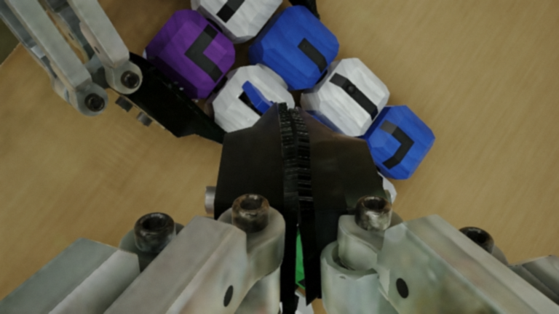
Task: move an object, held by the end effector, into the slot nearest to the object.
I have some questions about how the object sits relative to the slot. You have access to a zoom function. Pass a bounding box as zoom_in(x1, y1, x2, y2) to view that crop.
zoom_in(160, 30, 280, 150)
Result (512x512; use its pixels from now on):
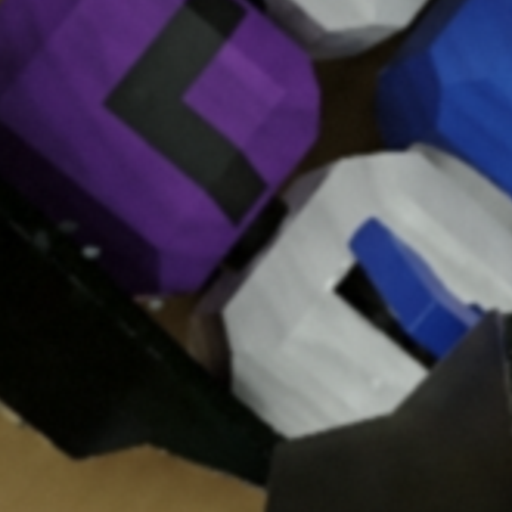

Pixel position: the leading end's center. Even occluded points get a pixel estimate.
(427, 282)

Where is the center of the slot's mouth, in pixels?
(415, 332)

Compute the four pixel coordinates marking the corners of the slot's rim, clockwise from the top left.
(359, 257), (494, 373), (470, 405), (333, 291)

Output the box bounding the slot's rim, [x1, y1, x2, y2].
[333, 257, 494, 405]

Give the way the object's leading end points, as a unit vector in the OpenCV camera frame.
[-0.27, -0.42, 0.86]

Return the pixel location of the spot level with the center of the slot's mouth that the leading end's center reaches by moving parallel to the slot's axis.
(329, 295)

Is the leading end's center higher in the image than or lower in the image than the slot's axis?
higher

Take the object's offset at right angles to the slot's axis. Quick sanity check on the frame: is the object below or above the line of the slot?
Above

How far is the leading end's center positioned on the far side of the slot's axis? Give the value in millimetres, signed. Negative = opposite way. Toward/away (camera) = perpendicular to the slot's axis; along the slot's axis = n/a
-8

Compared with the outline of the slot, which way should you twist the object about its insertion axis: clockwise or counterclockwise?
Twist it clockwise.

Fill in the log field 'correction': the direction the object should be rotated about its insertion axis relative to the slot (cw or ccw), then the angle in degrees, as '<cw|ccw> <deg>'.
cw 2

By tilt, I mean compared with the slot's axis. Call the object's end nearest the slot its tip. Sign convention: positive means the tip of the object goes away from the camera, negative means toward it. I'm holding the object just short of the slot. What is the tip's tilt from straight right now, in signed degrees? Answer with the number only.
4

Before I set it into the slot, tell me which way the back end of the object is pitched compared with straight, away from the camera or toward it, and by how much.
Toward the camera by 4°

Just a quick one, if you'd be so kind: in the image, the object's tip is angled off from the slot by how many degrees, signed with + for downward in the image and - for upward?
-20°
